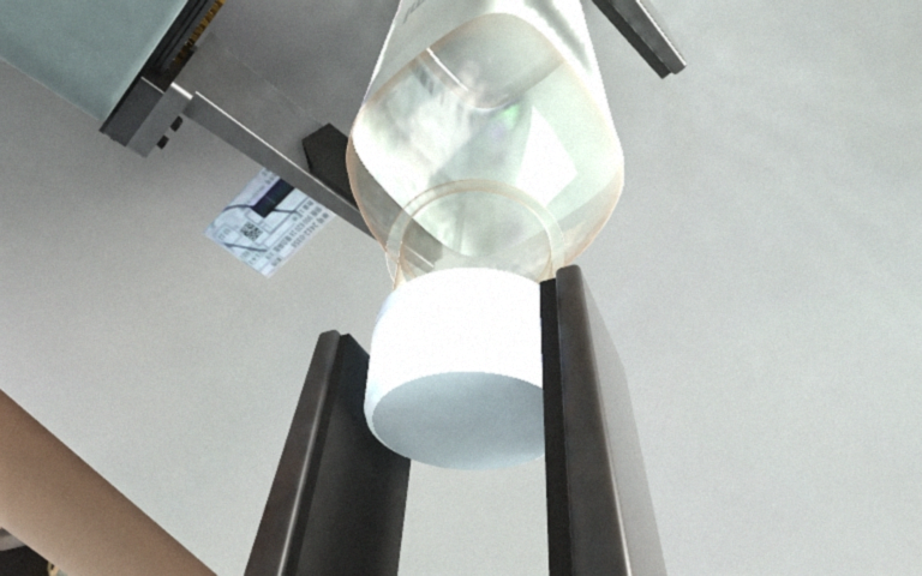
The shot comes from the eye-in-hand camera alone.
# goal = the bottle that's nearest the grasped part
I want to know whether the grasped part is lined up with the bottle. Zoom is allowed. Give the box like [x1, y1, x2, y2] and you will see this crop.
[320, 210, 610, 500]
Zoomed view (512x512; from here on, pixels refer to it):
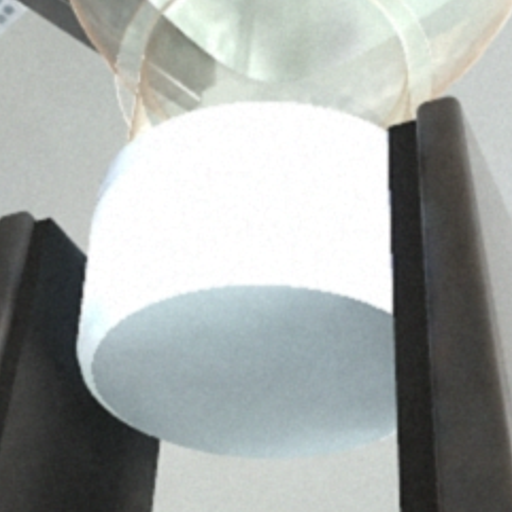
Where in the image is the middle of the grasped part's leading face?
x=268, y=215
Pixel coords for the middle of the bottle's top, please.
x=267, y=193
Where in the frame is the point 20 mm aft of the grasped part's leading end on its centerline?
x=264, y=376
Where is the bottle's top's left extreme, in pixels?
x=120, y=184
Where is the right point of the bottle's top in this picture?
x=416, y=202
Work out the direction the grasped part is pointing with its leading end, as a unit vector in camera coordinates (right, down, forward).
[0.03, -0.76, 0.65]
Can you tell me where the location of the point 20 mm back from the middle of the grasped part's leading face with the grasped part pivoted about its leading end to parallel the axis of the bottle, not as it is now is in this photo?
x=259, y=355
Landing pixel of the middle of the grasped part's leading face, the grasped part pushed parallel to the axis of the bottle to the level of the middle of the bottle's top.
x=269, y=194
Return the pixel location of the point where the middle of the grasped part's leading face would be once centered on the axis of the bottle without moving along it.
x=266, y=214
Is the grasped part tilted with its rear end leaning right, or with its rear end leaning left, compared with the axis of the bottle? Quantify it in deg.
right, 2°
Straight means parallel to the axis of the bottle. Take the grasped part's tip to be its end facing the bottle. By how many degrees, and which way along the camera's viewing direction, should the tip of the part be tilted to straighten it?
10° away from the camera
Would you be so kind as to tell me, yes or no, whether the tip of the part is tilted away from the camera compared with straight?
No
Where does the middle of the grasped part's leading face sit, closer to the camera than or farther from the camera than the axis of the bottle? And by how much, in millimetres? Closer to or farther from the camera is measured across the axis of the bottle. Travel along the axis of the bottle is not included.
0.0 mm
